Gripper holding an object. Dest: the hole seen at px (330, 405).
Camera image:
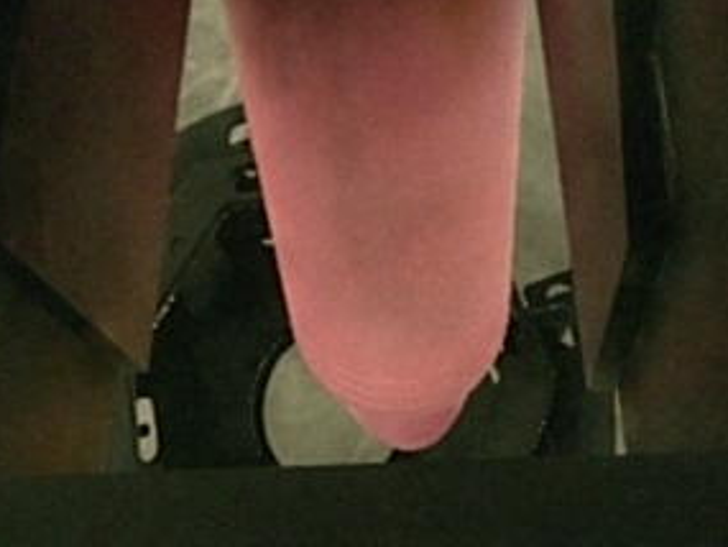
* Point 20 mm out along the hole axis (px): [324, 390]
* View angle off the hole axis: 7.3°
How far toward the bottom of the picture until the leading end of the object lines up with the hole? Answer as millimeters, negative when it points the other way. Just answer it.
-5
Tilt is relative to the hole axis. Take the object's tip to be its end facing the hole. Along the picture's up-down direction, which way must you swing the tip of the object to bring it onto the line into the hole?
Upward
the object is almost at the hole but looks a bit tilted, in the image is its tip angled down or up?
its tip is angled down.
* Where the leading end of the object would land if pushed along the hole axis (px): [410, 433]
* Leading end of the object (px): [407, 396]
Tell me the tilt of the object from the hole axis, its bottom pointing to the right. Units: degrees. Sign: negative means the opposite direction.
+1.2
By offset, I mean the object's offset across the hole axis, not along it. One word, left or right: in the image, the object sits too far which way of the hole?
right
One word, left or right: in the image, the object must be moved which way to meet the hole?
left
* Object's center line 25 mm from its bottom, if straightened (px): [405, 373]
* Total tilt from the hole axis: 13.0°
